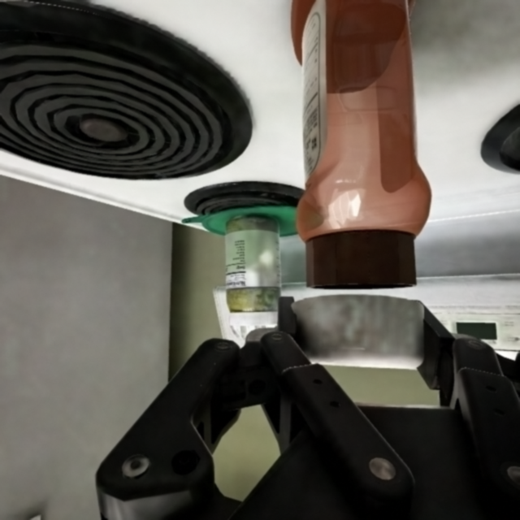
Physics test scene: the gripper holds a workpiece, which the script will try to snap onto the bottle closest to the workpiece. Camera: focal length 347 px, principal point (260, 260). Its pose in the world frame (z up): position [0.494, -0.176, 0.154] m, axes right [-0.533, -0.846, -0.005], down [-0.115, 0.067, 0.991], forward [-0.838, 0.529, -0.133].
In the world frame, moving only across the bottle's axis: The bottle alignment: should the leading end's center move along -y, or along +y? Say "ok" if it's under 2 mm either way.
ok

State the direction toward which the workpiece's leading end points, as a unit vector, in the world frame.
[-0.17, 0.05, -0.98]

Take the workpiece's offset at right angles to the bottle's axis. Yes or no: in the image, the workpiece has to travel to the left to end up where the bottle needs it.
No

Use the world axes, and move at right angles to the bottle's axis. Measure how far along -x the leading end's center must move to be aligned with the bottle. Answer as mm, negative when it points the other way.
8.3

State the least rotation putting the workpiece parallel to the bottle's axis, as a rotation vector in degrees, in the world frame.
[-3, -10, 0]

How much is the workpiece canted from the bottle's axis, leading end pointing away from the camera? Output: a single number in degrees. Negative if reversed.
10

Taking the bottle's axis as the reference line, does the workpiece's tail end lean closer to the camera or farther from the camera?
Closer
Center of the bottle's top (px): (360, 287)
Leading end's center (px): (354, 307)
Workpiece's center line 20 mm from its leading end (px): (355, 355)
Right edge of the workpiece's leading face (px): (423, 307)
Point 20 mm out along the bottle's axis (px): (361, 332)
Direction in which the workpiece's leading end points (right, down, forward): [0.05, -0.95, 0.30]
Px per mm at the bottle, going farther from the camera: 0.1
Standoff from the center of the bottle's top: 8.9 mm
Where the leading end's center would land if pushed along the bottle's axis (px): (353, 286)
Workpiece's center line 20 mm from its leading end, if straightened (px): (355, 354)
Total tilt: 10°
